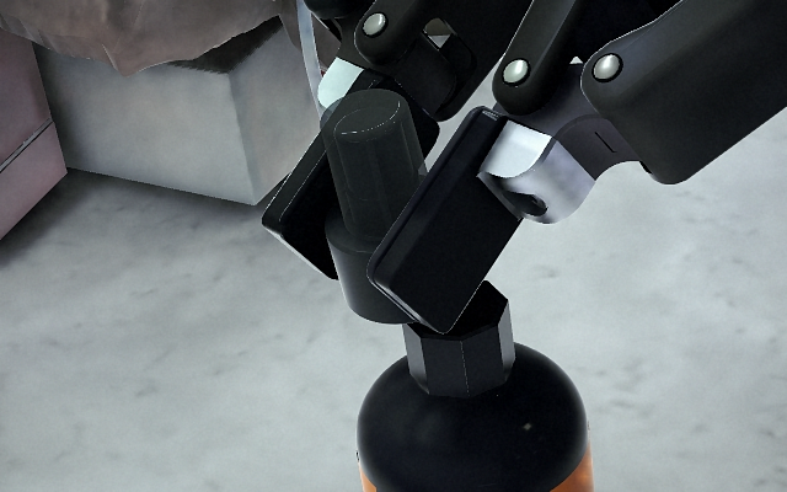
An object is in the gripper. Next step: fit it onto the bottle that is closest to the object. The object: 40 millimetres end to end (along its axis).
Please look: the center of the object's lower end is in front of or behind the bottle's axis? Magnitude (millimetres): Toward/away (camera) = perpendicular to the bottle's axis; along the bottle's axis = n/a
Behind, 5.8 mm
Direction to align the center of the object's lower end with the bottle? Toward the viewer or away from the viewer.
Toward
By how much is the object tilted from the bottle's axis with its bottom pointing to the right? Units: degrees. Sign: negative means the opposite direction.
5
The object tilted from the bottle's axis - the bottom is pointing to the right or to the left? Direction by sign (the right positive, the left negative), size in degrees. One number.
5
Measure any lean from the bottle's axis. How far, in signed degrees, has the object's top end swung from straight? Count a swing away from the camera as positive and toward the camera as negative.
-2°
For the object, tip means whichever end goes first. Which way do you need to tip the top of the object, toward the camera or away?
away
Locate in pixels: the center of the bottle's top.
(454, 308)
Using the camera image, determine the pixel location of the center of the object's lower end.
(409, 282)
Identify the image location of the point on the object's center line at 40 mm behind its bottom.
(363, 112)
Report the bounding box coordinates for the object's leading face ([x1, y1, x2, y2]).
[344, 242, 474, 326]
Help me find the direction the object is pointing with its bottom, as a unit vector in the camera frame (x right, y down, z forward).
[0.21, 0.78, 0.58]
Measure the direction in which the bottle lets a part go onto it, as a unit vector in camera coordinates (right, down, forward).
[0.14, 0.82, 0.56]
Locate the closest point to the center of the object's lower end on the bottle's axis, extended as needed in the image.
(452, 294)
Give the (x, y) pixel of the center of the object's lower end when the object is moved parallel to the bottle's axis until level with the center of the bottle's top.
(411, 296)
